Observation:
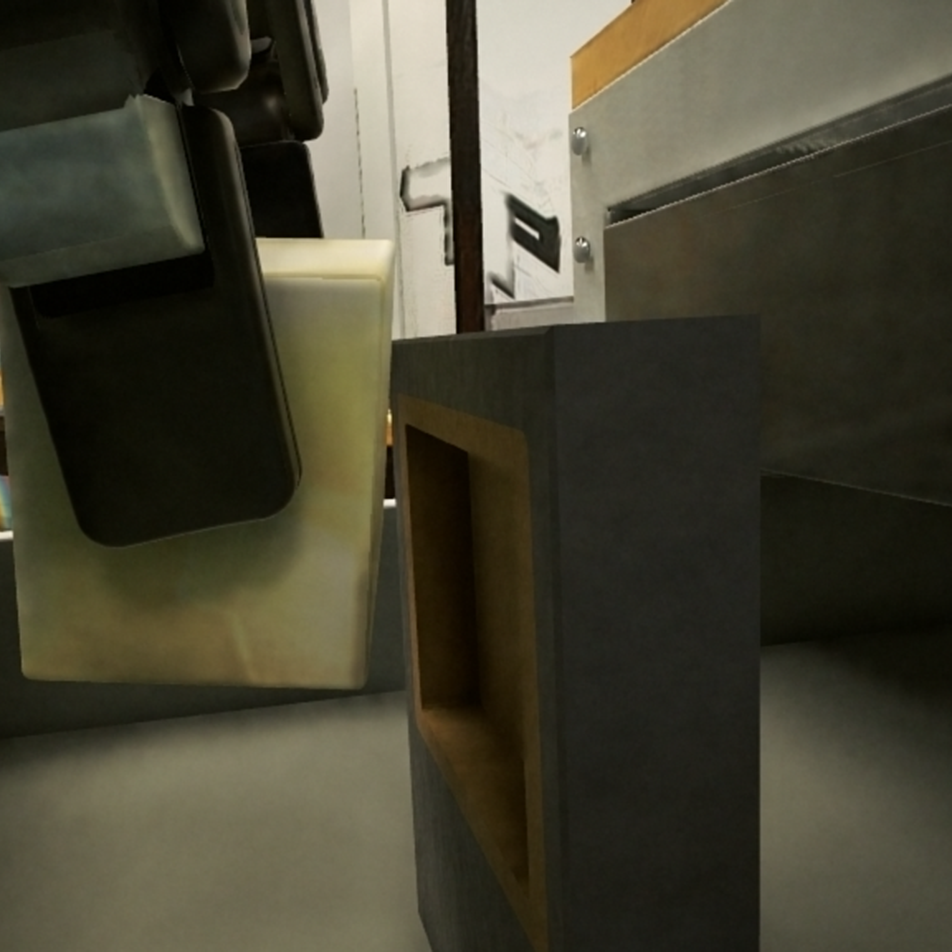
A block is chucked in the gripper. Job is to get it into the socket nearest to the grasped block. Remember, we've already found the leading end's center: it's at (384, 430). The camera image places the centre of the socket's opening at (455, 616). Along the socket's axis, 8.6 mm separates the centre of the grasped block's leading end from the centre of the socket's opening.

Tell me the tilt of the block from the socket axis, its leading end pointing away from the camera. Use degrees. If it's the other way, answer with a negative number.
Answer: -10

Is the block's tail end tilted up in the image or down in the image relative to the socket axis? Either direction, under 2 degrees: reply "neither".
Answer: Up

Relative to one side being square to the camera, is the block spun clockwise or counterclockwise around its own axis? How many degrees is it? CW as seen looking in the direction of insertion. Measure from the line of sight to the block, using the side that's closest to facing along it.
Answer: Clockwise, 14 degrees

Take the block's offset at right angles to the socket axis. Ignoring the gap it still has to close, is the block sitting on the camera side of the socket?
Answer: Yes

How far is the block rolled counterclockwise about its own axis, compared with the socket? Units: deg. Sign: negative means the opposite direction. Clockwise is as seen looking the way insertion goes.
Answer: -10
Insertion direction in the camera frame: [0.98, -0.08, 0.17]
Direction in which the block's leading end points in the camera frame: [1.00, 0.05, -0.01]
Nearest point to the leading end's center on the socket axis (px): (393, 623)
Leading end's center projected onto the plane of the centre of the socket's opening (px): (447, 426)
